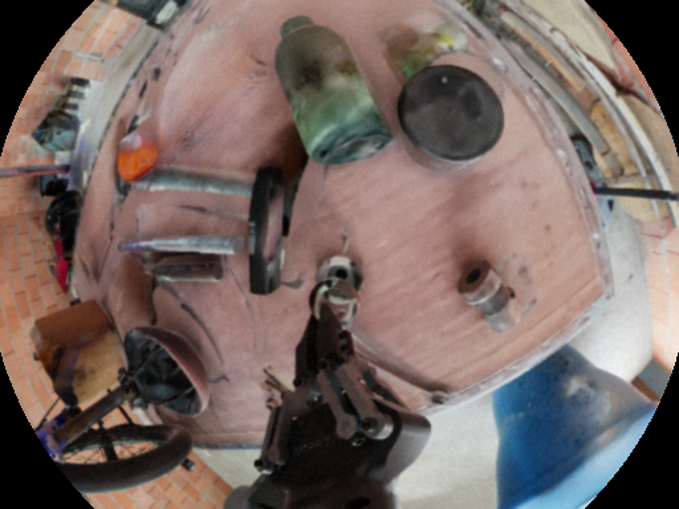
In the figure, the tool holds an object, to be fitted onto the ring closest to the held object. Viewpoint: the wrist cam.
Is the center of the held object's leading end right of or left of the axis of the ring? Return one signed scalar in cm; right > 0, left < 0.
-0.01
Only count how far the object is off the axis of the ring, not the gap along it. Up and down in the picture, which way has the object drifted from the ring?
Down
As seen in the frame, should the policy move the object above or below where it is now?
Above
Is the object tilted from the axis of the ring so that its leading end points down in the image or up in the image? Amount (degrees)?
down, 5°
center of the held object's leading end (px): (336, 300)
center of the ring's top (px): (338, 281)
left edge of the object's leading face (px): (313, 298)
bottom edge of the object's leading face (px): (335, 323)
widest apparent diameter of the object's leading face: 49 px
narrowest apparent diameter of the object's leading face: 44 px
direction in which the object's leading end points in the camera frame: [0.27, -0.10, 0.96]
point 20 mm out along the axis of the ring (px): (330, 289)
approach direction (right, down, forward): [0.25, -0.19, 0.95]
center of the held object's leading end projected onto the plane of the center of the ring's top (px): (338, 298)
